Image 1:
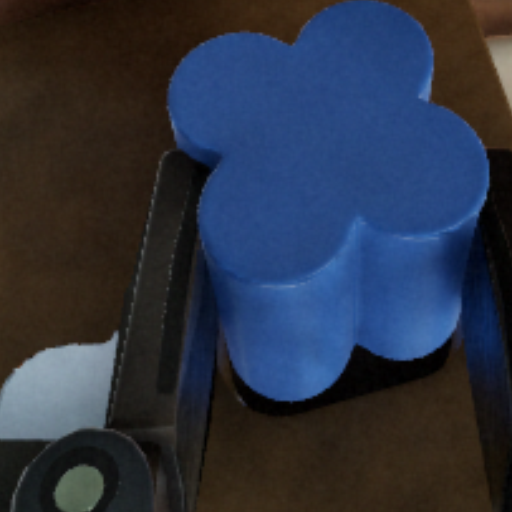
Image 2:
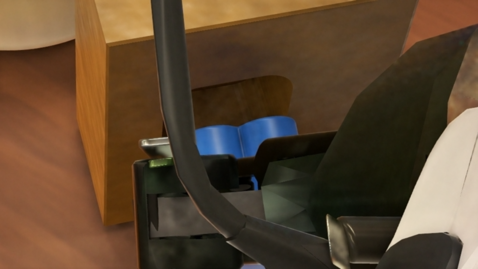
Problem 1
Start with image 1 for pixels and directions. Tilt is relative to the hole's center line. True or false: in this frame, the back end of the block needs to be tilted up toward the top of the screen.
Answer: False

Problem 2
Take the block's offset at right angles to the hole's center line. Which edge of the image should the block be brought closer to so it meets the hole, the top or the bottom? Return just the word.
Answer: top

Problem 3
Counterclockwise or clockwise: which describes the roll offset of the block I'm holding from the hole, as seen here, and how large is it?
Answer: Counterclockwise, 4°.
